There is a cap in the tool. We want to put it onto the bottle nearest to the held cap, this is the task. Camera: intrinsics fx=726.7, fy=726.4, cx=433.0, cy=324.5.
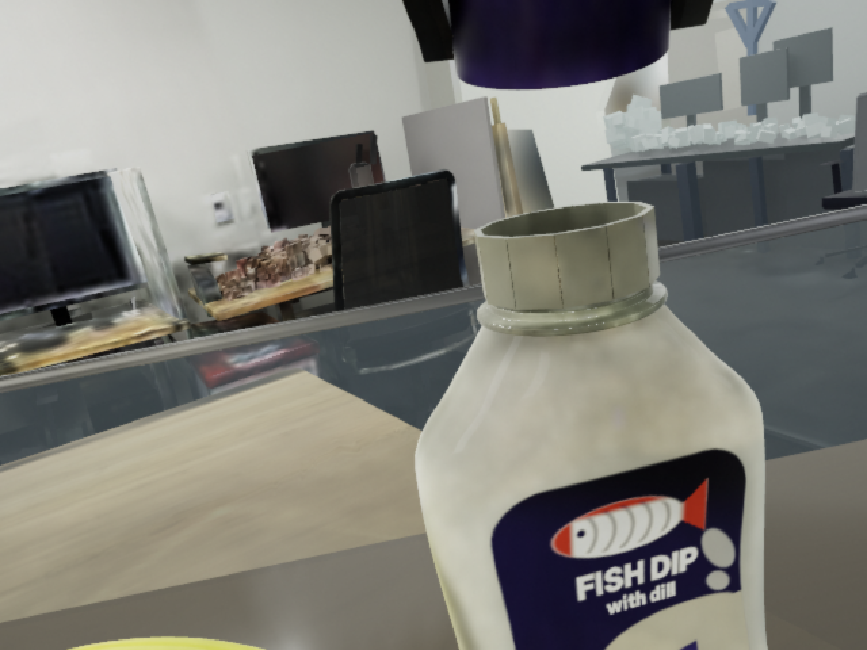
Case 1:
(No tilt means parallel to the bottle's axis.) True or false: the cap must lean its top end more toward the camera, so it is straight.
False
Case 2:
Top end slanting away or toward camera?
toward
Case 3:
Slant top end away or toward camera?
away
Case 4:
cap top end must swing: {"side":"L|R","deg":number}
{"side":"L","deg":3}
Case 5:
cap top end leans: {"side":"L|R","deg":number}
{"side":"R","deg":3}
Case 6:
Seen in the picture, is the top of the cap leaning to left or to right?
right
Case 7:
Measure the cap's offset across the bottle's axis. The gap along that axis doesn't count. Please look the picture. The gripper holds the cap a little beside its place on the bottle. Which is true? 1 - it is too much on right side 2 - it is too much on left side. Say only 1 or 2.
1
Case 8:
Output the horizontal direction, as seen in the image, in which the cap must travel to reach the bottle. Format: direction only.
left
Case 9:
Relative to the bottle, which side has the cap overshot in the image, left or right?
Right
